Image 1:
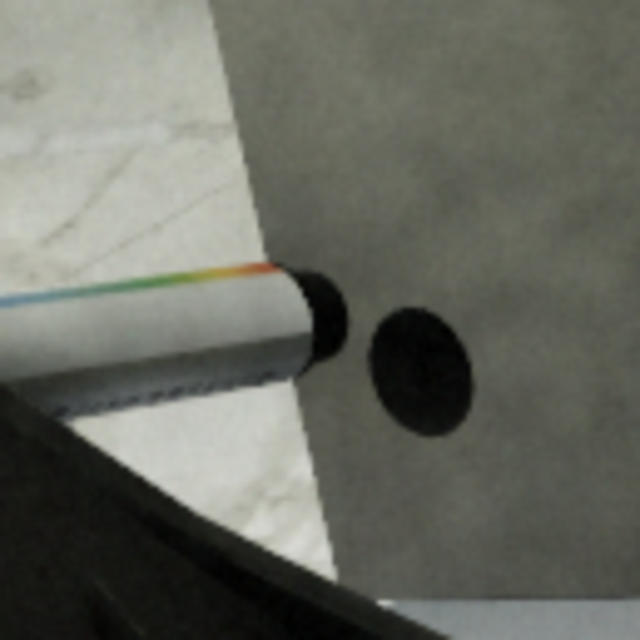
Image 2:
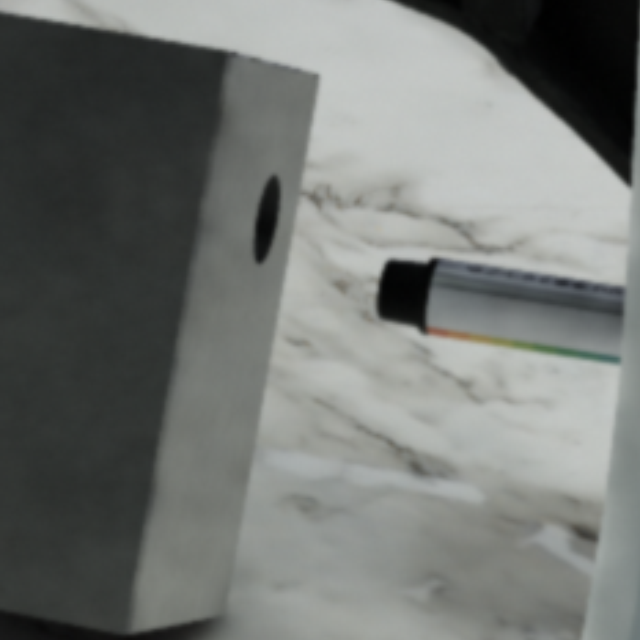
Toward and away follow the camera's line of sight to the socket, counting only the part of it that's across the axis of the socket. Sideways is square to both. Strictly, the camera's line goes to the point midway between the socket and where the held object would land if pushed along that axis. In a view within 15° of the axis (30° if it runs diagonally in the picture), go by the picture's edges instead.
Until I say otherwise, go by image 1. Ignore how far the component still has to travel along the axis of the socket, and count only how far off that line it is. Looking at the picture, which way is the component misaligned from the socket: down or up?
Up
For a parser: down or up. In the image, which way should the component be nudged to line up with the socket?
down
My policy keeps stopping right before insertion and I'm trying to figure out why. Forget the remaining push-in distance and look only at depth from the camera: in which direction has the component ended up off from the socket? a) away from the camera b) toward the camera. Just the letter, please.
b
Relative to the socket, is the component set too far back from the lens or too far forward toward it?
Too far forward toward the lens, 3.2 mm.
